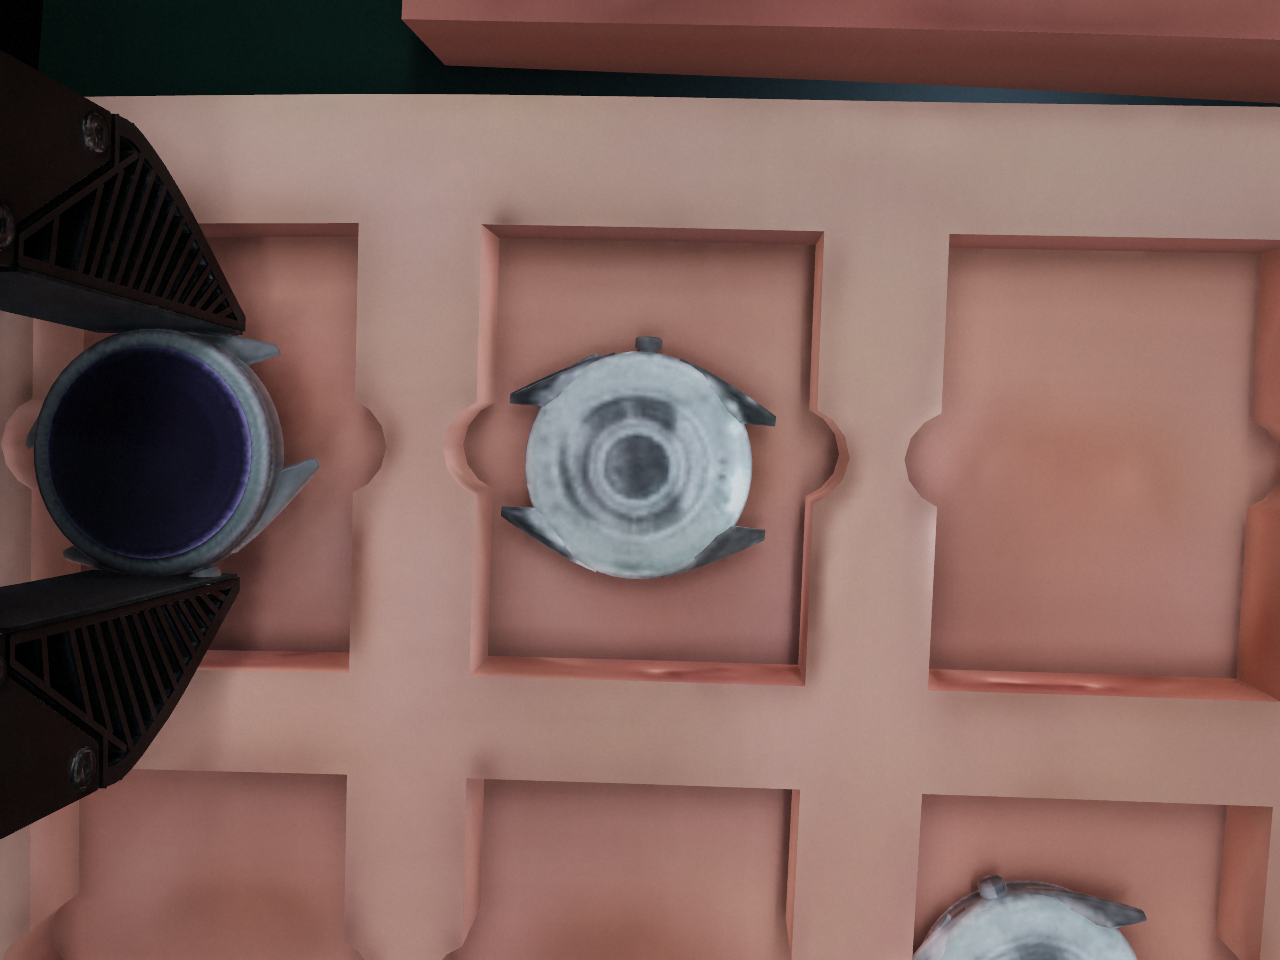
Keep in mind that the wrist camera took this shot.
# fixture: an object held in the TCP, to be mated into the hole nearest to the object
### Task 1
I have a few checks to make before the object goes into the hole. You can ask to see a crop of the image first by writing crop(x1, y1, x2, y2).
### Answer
crop(0, 180, 740, 920)
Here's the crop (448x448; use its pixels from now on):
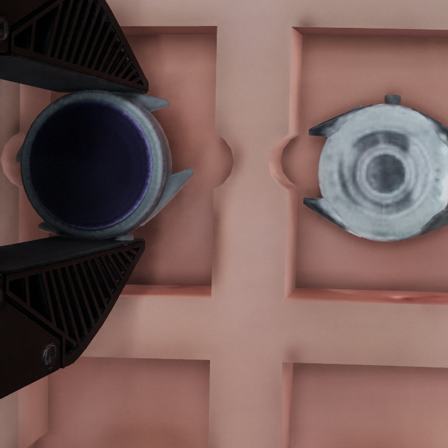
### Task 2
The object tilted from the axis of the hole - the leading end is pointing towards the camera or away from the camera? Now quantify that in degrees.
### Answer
towards, 0.9 degrees
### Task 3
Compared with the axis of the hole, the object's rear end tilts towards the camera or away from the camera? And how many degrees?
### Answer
away, 0.9 degrees
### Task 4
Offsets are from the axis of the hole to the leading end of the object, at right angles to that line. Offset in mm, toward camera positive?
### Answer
-1.0 mm
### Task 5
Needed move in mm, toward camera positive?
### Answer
1.0 mm
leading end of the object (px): (107, 165)
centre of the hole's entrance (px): (116, 163)
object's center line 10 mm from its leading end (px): (89, 164)
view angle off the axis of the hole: 26.1 degrees
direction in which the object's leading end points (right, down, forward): [0.08, -0.01, 1.00]
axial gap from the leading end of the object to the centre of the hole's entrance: 0.35 cm
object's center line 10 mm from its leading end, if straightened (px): (90, 167)
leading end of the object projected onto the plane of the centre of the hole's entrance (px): (113, 164)
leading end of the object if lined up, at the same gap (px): (110, 163)
